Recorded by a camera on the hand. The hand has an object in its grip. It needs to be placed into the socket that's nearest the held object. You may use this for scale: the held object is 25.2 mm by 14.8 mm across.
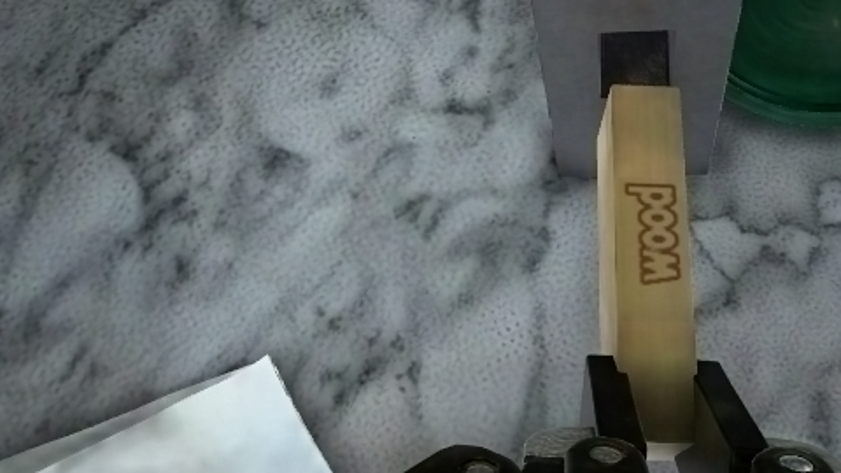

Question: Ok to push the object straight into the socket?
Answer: Not yet. Turn the object 9° anticlockwise, as seen from its tail end. Then guide it straight in.
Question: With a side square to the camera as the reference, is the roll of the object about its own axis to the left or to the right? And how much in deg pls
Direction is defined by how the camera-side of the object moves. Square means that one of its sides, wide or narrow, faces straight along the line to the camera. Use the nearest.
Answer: 11° right
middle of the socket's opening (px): [635, 66]
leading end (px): [635, 114]
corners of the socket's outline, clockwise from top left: [597, 32], [676, 29], [670, 96], [600, 98]
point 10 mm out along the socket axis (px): [636, 103]
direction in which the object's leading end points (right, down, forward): [0.03, -0.92, 0.40]
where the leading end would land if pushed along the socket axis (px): [635, 68]
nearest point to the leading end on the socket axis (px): [636, 112]
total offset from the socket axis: 0.6 mm
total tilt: 1°
